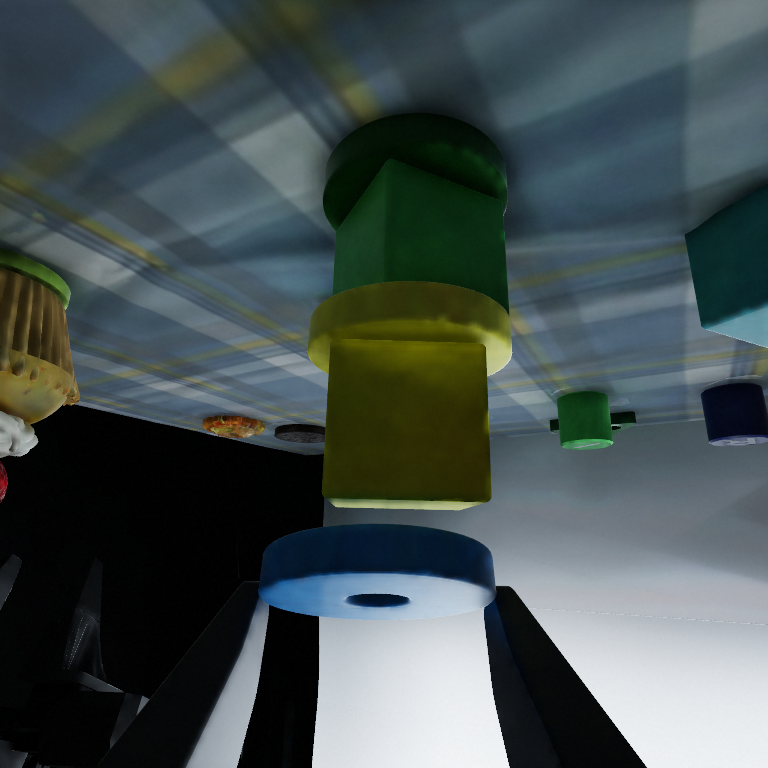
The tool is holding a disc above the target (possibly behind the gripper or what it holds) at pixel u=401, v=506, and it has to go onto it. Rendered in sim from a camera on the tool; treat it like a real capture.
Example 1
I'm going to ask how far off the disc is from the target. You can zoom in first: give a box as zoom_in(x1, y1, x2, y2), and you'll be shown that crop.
zoom_in(140, 338, 570, 768)
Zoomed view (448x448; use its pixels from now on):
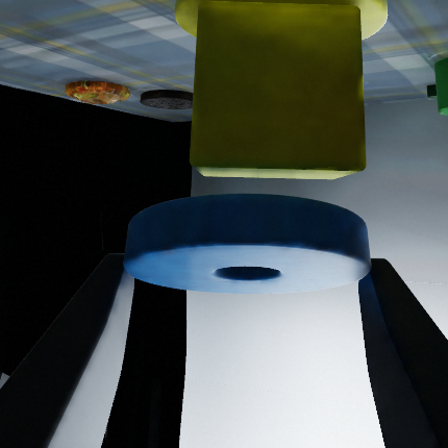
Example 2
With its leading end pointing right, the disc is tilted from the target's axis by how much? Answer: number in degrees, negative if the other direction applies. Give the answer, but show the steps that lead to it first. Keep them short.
Leading end at (247, 230)
10 mm back along its center line: (247, 287)
If it were straight, that would be at (246, 288)
The difference has a component of 0.8 px right
At about 5.56 px/mm, that's 0.8 / 5.56 = 0.1 mm
Its rear end leans asin(0.1 / 10) = 1° that way, so its leading end points left
Final answer: -1
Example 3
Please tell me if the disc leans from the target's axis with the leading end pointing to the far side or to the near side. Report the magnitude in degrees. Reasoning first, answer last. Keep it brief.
If it were straight, the disc would be seen about 92° from end-on
It's seen about 75° from end-on
Its rear end leans 92 - 75 = 17° to the near side, so its leading end points to the far side
Final answer: far side, 17 degrees
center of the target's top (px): (272, 175)
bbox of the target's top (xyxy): [187, 166, 369, 181]
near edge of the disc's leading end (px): (245, 191)
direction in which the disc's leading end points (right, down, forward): [0.01, -0.83, 0.55]
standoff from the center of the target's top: 10.2 mm
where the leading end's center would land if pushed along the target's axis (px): (249, 174)
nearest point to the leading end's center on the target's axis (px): (272, 230)
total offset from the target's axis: 4.5 mm
